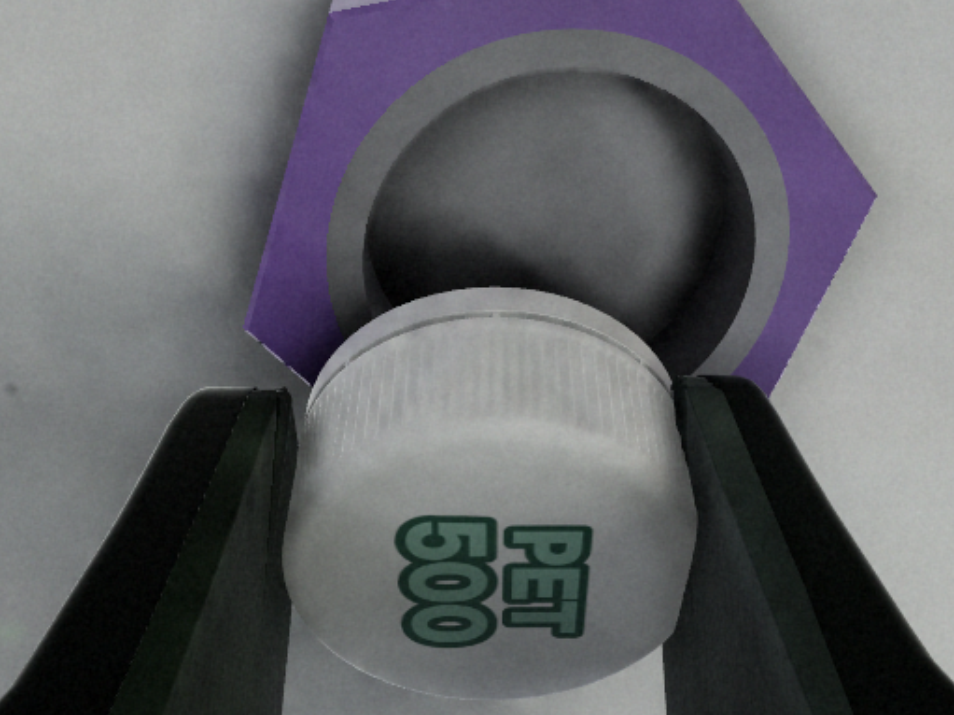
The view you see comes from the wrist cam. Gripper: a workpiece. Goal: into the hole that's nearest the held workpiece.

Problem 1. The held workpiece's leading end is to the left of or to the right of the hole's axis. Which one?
Left
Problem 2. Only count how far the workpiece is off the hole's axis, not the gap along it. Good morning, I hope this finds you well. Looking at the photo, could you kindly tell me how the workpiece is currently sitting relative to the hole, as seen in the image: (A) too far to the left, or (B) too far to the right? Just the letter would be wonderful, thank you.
A
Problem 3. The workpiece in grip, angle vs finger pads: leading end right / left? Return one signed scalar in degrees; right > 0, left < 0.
0
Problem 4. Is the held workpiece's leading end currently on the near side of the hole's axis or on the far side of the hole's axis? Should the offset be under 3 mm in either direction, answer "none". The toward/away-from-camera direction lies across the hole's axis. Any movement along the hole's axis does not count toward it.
Far side
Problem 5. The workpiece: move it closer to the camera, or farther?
Closer
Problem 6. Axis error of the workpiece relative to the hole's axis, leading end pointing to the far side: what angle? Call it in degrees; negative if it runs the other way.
-8
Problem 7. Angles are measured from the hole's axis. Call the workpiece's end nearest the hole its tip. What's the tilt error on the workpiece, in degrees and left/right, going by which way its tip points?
6° right
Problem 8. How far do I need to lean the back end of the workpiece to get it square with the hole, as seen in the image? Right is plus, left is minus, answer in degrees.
6°
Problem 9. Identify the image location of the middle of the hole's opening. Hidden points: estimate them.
[562, 265]
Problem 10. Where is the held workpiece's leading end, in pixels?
[493, 438]
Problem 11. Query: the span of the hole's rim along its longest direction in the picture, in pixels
397 px
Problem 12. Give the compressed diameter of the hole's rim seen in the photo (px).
355 px
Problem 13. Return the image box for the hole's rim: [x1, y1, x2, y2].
[362, 68, 755, 430]
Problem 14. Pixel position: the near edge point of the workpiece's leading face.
[448, 289]
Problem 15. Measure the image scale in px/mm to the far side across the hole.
11.4
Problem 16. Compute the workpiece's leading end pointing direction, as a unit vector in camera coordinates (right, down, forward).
[-0.02, -0.59, 0.81]
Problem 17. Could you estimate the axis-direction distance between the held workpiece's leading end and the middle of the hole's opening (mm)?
4 mm
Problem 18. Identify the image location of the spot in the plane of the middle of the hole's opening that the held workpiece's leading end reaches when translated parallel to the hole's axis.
[489, 412]
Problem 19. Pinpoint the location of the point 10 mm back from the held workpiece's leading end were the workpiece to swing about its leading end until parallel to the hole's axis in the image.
[506, 516]
